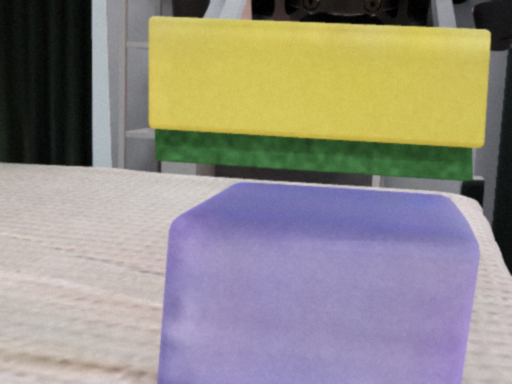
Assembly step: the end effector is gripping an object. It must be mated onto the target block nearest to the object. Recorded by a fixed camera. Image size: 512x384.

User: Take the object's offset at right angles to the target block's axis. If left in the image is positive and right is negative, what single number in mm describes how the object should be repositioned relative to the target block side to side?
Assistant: -3.5 mm
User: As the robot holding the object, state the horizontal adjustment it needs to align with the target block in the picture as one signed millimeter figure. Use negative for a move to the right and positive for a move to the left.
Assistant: -3.5 mm
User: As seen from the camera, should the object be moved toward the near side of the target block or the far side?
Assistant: near
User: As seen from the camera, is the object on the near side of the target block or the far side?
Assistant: far
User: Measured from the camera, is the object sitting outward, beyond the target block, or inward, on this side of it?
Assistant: Outward
